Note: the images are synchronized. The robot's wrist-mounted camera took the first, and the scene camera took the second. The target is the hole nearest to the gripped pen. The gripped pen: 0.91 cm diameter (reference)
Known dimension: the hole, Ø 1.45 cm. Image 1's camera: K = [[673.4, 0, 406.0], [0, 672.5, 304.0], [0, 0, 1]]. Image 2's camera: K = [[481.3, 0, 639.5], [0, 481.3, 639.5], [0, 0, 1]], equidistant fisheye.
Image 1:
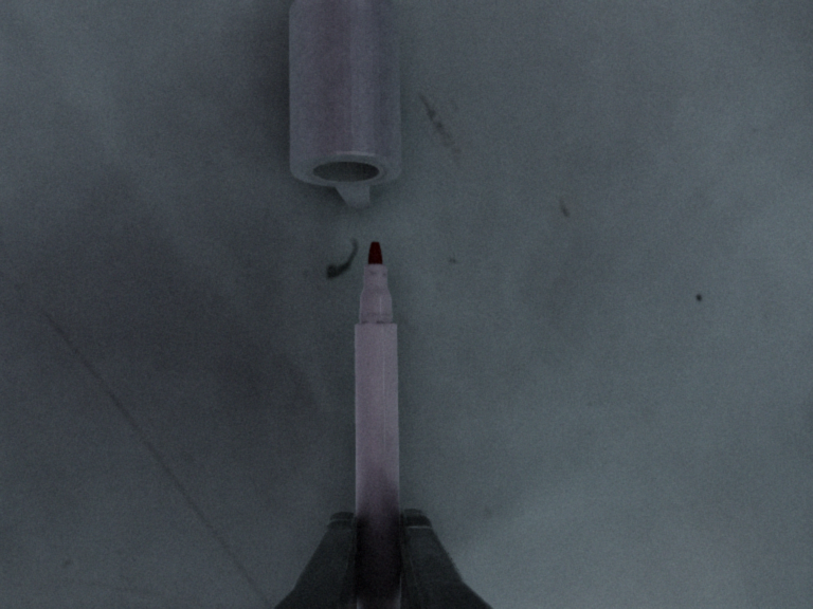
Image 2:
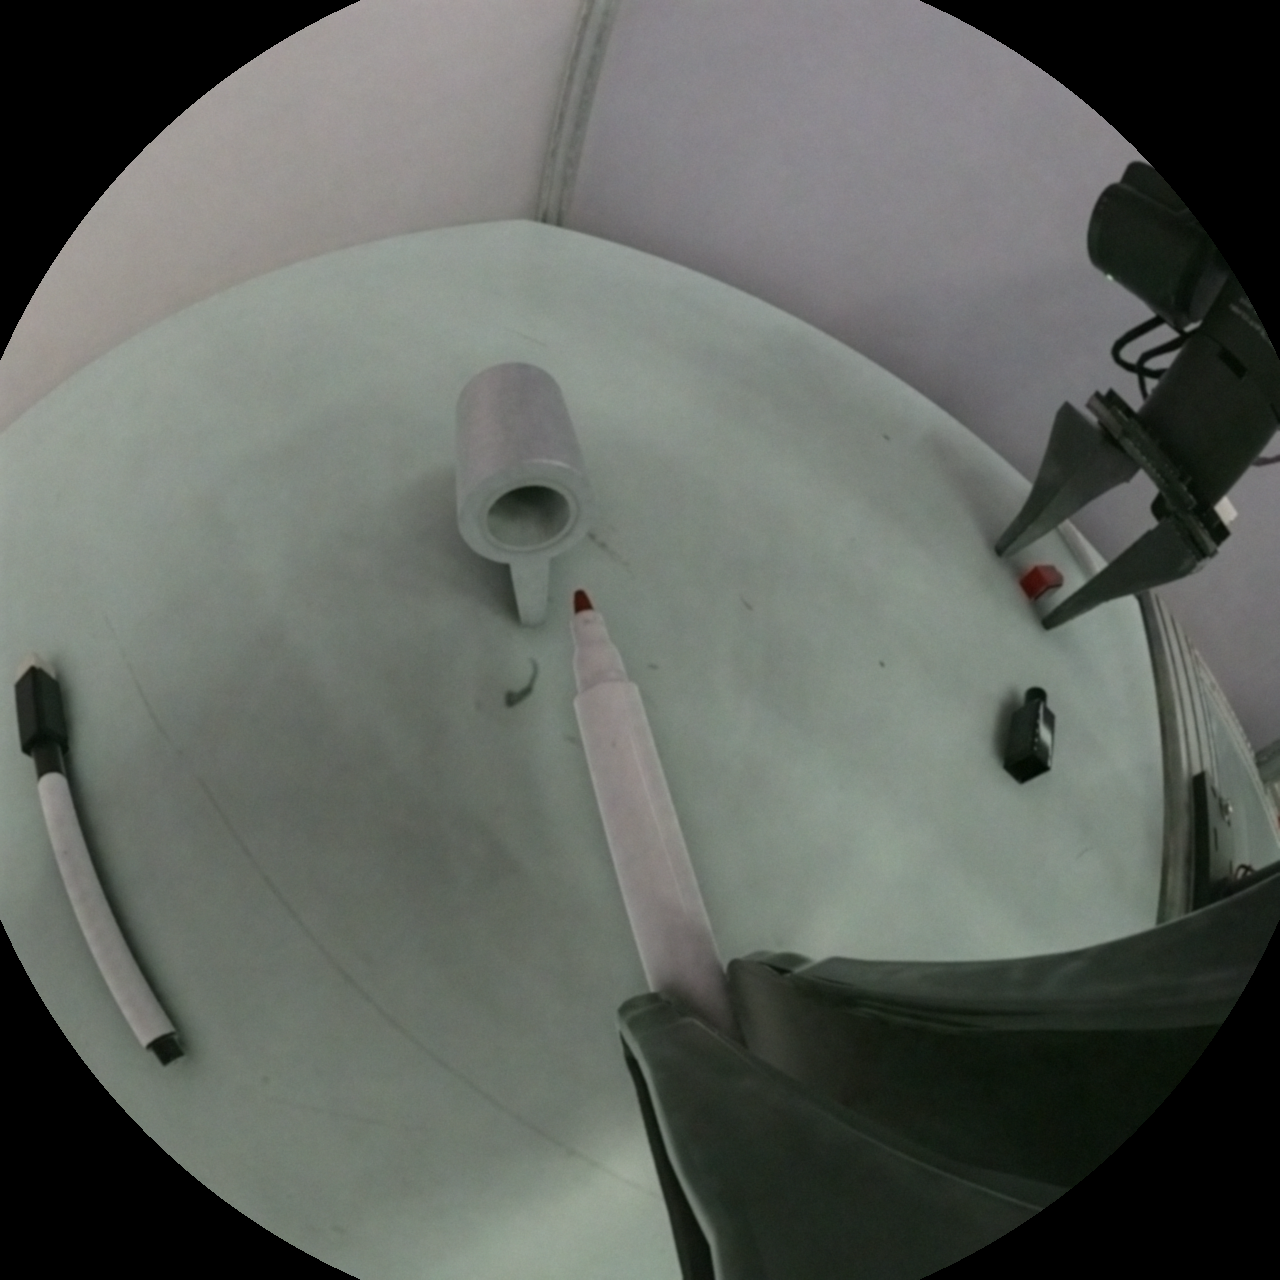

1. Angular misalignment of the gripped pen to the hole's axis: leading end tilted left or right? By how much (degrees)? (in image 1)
Right, 0.5°

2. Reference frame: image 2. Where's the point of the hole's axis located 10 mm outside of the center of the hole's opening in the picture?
(537, 561)

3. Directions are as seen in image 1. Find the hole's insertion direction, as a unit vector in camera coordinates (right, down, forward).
[-0.02, -0.99, 0.10]

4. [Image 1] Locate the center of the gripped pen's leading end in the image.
(375, 241)

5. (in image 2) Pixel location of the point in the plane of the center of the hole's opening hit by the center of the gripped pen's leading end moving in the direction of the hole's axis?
(561, 524)

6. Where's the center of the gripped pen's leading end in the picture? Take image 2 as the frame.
(579, 591)

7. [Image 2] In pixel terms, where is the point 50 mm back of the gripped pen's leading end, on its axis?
(669, 921)

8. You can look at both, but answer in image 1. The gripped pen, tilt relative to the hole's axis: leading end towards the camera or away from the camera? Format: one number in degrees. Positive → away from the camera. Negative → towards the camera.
-0.4

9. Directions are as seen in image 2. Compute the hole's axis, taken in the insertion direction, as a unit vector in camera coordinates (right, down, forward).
[-0.27, -0.84, 0.47]

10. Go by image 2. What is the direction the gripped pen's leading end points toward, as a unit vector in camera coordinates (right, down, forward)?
[-0.27, -0.84, 0.47]

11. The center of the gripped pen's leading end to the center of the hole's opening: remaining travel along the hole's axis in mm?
15 mm

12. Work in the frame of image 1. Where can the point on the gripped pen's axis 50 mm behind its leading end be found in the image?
(377, 473)

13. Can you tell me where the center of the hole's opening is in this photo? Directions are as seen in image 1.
(346, 172)

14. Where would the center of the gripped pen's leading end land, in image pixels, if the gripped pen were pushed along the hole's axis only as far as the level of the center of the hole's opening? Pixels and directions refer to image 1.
(373, 175)

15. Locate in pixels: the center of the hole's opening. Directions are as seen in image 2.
(528, 517)

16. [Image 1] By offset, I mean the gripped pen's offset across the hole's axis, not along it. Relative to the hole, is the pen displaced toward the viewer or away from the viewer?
Away from the viewer

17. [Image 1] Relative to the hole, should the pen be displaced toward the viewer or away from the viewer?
Toward the viewer

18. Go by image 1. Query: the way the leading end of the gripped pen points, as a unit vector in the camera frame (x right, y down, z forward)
[-0.01, -1.00, 0.10]
